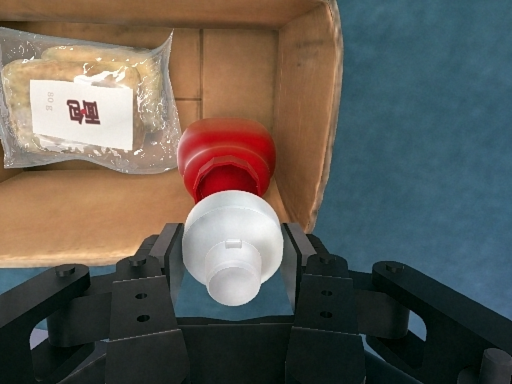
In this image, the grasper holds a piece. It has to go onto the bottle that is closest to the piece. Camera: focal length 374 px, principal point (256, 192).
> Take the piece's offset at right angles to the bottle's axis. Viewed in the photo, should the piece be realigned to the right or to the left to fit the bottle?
Left
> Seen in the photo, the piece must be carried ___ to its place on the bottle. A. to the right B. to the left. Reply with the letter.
B
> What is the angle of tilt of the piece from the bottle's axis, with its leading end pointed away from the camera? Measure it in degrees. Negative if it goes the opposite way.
-7
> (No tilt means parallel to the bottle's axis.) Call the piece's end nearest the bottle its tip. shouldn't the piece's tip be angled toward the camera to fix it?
no
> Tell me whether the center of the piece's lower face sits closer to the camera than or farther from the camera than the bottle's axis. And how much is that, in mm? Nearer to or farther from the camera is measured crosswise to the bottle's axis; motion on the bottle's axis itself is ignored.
5 mm farther
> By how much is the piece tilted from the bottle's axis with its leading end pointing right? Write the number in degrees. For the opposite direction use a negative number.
1
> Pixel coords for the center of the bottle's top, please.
(227, 194)
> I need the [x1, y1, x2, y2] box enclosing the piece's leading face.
[184, 189, 279, 270]
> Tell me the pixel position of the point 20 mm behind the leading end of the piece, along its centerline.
(233, 260)
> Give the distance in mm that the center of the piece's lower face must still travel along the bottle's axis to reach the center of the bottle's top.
35 mm
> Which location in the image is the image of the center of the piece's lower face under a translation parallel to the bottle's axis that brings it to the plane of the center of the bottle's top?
(231, 203)
